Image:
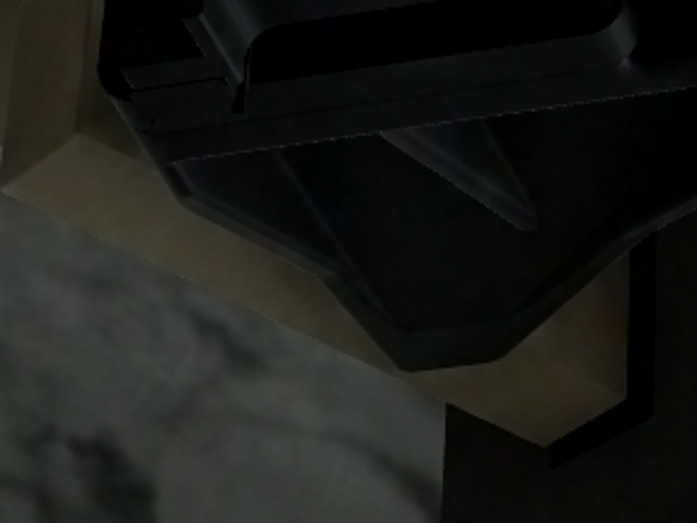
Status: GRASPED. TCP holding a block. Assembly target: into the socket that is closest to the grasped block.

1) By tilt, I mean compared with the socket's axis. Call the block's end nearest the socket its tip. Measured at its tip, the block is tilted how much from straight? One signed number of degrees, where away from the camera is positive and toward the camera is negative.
-2°
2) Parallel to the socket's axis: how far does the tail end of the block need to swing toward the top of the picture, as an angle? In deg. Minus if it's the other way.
3
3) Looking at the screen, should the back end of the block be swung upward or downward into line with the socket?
upward
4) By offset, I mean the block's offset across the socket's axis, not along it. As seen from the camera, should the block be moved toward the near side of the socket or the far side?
near
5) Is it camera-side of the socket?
No.
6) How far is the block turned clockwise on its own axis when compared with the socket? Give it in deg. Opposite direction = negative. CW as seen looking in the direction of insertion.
1
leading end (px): (588, 332)
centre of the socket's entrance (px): (603, 344)
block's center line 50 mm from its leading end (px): (236, 159)
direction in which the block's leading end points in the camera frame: [0.79, 0.36, 0.51]
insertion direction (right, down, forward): [0.74, 0.39, 0.54]
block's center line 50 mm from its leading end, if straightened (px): (255, 143)
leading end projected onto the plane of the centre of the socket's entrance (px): (597, 337)
